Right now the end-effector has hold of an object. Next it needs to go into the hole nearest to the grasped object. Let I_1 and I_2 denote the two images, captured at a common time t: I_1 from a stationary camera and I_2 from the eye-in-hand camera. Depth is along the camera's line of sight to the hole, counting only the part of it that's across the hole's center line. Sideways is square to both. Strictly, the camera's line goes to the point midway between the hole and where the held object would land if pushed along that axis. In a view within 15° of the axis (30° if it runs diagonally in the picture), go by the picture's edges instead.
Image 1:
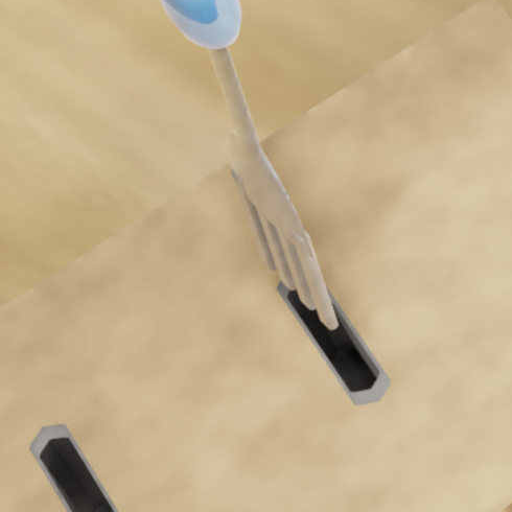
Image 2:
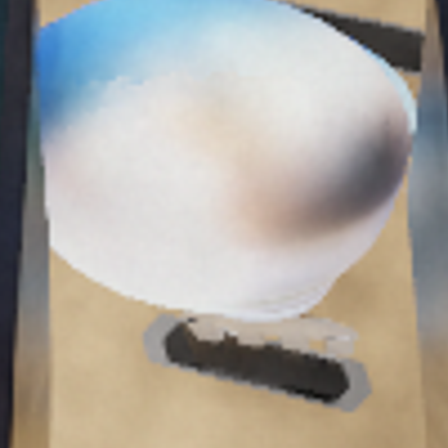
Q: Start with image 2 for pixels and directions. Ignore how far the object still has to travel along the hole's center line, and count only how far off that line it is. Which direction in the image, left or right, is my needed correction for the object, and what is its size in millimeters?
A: Left, 2.7 mm
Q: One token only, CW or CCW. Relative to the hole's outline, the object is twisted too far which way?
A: CCW
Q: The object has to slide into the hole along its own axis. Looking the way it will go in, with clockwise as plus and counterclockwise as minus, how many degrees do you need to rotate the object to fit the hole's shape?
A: +8°
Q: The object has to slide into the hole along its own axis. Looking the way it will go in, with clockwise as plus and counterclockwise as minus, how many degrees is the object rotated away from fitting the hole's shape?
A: -8°
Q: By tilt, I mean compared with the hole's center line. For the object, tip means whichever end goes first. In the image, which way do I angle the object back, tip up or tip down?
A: Tip down
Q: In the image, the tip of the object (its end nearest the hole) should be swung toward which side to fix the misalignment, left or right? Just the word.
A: right
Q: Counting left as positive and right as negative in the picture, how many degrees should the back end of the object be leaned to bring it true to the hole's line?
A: 2°
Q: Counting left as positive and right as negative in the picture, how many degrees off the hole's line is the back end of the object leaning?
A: -2°
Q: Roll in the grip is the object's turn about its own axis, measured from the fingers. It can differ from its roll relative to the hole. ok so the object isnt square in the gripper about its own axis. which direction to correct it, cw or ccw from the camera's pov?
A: ccw
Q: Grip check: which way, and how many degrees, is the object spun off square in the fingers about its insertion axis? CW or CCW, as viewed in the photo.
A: CW 8°
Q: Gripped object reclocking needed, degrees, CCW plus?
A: +8°
